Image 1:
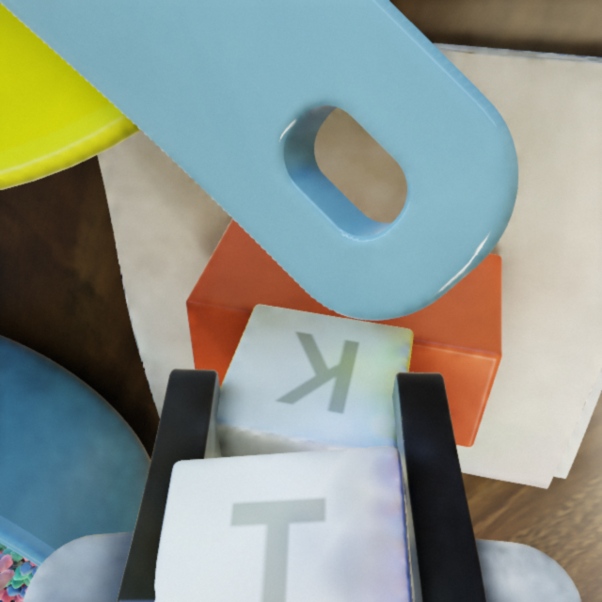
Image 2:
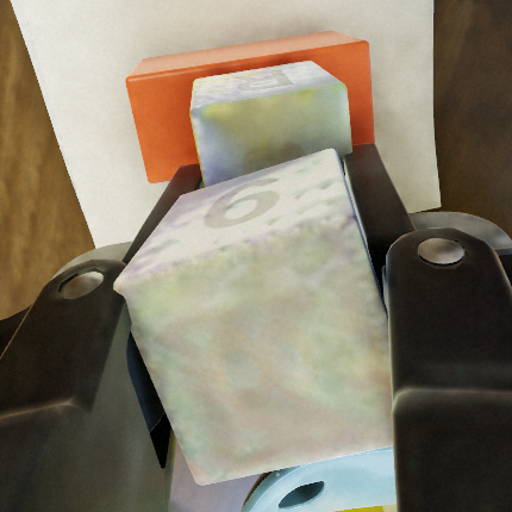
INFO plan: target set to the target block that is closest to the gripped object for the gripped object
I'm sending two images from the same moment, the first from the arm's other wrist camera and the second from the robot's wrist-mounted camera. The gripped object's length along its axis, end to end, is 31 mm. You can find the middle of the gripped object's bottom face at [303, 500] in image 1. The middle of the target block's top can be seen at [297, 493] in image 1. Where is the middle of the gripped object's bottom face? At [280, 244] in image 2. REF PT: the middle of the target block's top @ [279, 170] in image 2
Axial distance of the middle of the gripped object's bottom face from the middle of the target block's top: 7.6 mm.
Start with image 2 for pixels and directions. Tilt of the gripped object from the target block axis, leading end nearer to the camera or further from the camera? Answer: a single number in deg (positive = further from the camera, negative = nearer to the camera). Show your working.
Leading end at [280, 244]
30 mm back along its center line: [269, 362]
If it were straight, that would be at [322, 380]
The difference has a component of 30.0 px nearer to the camera
At about 6.69 px/mm, that's 30.0 / 6.69 = 4.5 mm
Its back end leans asin(4.5 / 30) = 9° that way, so its leading end points further from the camera
So: +9
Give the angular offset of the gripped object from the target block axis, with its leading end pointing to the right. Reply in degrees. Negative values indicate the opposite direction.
+10
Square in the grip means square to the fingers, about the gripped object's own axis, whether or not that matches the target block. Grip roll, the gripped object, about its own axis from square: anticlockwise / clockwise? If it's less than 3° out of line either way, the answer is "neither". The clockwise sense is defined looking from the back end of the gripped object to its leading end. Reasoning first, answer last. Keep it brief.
Across its leading end, its midline runs from [205, 265] to [359, 223]
Square in the fingers, that would run from [201, 252] to [362, 236]
So it's rolled about 10° anticlockwise
So: anticlockwise
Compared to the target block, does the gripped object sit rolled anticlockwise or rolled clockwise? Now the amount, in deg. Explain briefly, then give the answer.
Across its leading end, its midline runs from [205, 265] to [359, 223]
Matched to the target block, that would run from [201, 252] to [362, 237]
So it's rolled about 11° anticlockwise
So: 11° anticlockwise
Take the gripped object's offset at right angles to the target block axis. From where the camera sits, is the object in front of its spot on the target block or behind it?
behind
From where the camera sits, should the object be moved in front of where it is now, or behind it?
in front
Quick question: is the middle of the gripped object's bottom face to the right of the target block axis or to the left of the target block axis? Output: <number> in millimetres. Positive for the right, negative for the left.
-4.6
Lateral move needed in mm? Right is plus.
4.6 mm
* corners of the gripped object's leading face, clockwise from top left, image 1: [170, 456], [399, 441], [414, 536], [232, 544]
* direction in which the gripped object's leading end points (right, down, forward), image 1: [0.03, -0.75, 0.67]
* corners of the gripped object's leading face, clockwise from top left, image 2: [177, 193], [334, 145], [383, 296], [231, 334]
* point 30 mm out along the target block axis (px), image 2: [318, 259]
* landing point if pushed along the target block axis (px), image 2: [274, 224]
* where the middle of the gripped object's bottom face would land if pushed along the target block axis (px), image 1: [314, 456]
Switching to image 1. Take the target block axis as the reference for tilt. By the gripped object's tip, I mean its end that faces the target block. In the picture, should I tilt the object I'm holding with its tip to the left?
No
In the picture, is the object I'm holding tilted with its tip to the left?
Yes
